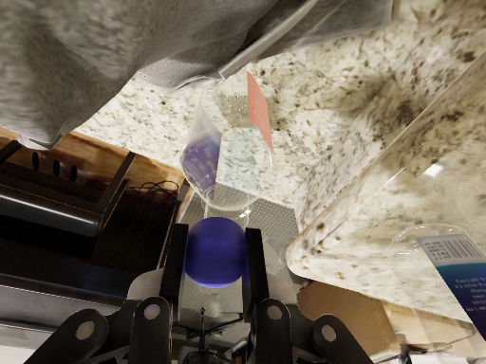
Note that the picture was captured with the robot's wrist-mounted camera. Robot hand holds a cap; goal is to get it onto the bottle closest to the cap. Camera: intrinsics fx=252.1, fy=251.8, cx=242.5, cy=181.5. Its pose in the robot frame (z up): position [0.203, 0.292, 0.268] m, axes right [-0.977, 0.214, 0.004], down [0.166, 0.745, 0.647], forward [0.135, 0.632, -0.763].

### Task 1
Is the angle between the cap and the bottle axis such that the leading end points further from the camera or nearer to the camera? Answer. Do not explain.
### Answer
Further
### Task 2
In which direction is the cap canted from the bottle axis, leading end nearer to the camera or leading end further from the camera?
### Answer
Further
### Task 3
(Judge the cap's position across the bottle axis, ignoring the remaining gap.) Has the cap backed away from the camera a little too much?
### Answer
Yes
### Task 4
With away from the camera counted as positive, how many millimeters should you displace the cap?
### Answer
-2 mm
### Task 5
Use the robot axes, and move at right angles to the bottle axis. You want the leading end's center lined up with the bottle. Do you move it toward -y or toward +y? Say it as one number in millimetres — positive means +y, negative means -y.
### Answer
-1
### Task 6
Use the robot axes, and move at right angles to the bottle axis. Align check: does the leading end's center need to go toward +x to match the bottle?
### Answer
No
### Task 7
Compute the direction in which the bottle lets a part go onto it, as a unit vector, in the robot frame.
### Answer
[0.00, 0.00, -1.00]
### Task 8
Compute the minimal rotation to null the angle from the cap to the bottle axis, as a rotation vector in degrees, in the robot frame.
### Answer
[-13, 5, 0]
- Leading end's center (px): [216, 240]
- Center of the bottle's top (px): [226, 220]
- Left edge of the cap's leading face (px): [187, 239]
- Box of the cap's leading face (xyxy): [187, 216, 245, 262]
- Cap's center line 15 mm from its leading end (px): [215, 260]
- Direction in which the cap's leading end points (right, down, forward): [-0.05, -0.45, 0.89]
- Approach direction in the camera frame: [0.00, -0.65, 0.76]
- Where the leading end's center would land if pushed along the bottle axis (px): [218, 222]
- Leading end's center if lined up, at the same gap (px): [225, 238]
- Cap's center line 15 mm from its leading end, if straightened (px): [214, 265]
